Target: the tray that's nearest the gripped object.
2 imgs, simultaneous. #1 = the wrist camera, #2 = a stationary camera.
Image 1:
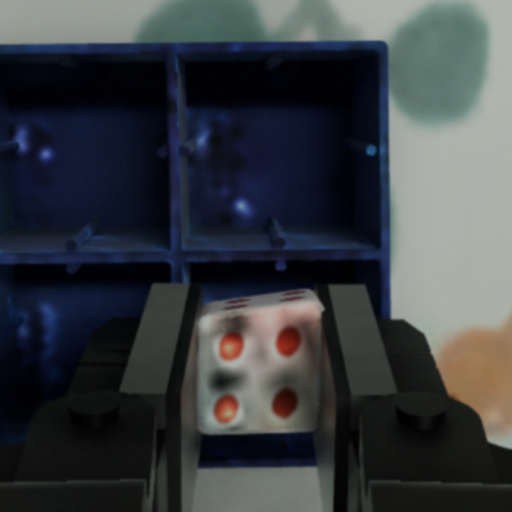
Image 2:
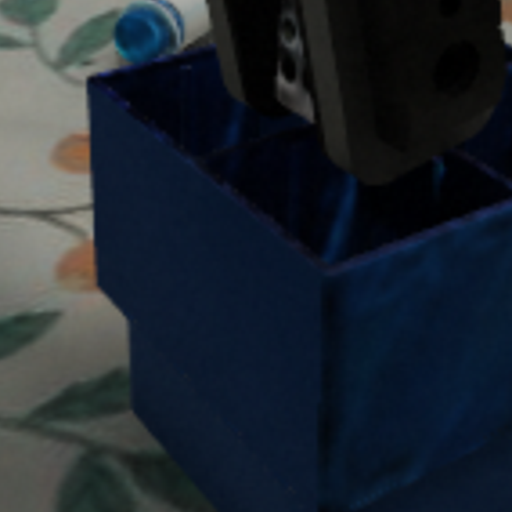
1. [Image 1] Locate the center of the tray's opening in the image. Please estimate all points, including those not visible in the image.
(282, 359)
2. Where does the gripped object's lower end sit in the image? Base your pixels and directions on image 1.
(259, 349)
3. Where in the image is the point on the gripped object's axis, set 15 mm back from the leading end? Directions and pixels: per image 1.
(260, 366)
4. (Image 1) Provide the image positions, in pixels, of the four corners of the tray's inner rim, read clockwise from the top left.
(181, 261), (381, 258), (382, 456), (183, 460)
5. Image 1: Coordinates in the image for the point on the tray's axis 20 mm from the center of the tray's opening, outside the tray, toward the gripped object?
(289, 395)
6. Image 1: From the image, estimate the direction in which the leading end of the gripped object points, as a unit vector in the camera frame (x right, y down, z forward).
[-0.02, 0.04, 1.00]
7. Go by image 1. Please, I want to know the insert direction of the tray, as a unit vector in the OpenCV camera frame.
[-0.04, -0.03, 1.00]
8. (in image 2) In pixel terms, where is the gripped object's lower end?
(361, 113)
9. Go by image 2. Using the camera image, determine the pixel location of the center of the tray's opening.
(357, 176)
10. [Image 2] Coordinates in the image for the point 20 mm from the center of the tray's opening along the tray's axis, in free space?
(362, 27)
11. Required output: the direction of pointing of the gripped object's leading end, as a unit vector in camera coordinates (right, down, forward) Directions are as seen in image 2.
[-0.07, 0.95, 0.31]
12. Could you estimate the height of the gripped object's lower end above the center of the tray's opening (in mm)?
6 mm
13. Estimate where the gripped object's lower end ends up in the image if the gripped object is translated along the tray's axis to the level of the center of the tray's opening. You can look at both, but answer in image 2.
(359, 159)
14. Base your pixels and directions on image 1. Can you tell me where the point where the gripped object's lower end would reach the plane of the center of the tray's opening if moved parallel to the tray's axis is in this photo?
(258, 339)
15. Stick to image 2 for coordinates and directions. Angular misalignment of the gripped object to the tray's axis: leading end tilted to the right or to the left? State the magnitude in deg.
Left, 2°
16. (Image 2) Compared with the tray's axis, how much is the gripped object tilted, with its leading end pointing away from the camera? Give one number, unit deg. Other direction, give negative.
-3
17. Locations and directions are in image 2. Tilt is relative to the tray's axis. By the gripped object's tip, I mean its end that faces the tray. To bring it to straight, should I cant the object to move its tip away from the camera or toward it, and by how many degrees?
Tip away from the camera, 3°
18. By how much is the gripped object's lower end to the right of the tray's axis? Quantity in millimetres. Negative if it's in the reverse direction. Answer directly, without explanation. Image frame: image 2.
0
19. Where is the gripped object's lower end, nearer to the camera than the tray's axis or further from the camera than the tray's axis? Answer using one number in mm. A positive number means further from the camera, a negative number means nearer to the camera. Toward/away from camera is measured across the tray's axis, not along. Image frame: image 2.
5
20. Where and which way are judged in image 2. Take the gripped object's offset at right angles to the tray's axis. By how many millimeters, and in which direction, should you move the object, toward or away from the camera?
5 mm toward the camera
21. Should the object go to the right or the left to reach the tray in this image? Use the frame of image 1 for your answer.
The right
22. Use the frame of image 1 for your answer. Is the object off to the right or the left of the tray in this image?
The left
